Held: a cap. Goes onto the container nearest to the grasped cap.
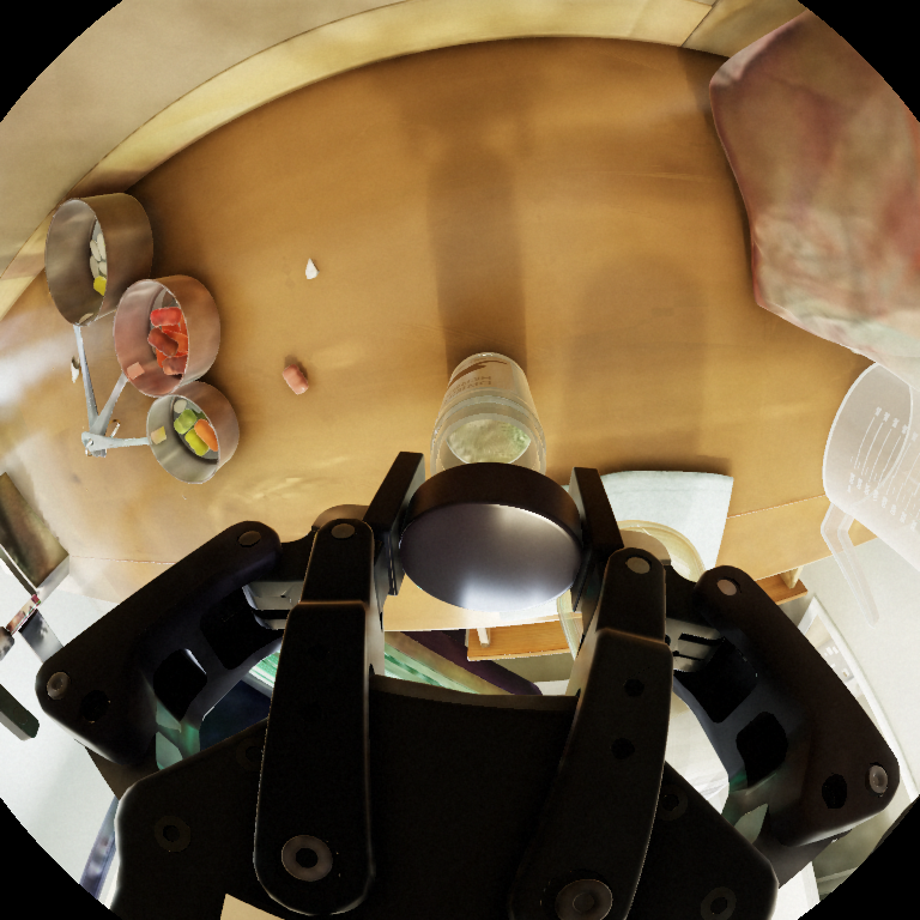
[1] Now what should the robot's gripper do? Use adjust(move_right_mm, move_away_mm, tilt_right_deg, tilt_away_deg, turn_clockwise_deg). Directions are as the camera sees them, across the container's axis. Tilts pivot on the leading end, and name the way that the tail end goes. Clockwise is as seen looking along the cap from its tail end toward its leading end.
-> adjust(-1.5, 1.1, 4, -11, 0)
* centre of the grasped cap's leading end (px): [492, 529]
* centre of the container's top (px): [487, 468]
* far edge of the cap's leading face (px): [492, 578]
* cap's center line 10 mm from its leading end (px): [490, 560]
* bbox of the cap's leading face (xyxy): [406, 461, 580, 578]
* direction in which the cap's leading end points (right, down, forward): [0.13, -0.62, 0.77]
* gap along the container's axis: 34.2 mm
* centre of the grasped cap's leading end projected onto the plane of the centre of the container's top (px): [492, 465]
